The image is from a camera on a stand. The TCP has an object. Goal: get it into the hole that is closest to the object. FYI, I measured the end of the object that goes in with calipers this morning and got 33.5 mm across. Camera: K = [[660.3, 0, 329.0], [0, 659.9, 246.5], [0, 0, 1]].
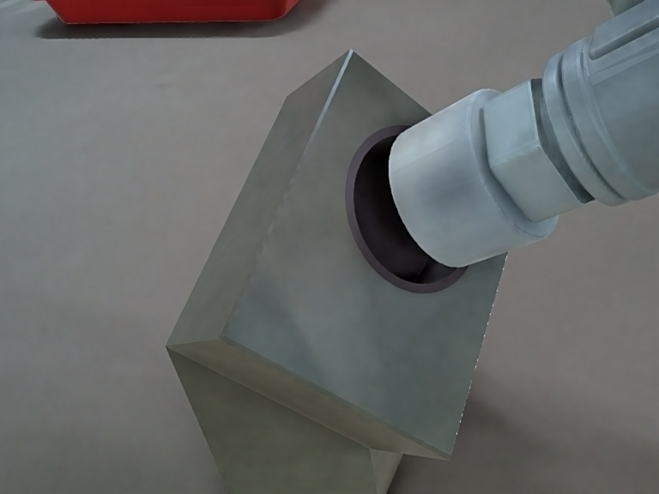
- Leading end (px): (437,197)
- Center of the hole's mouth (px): (416,208)
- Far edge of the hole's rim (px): (467,190)
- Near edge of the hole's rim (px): (358,227)
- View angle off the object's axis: 58 deg
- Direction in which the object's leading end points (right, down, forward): [-0.68, 0.30, 0.67]
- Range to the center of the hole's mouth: 15.6 cm
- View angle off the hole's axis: 42 deg
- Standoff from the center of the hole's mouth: 6.3 mm
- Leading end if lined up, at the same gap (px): (434,202)
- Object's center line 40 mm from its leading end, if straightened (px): (588,145)
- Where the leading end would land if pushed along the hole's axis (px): (419,203)

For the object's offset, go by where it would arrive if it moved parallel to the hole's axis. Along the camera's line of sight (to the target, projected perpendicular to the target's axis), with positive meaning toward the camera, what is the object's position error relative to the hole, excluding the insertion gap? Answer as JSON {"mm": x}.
{"mm": -1.4}

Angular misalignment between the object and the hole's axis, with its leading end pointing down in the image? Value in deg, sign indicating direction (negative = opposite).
4

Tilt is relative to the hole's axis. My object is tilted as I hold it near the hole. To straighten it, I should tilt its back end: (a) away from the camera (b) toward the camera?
b

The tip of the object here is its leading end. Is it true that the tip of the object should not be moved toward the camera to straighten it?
Yes

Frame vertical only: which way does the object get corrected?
Toward the bottom

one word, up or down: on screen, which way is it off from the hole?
up
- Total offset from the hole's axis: 1.6 mm
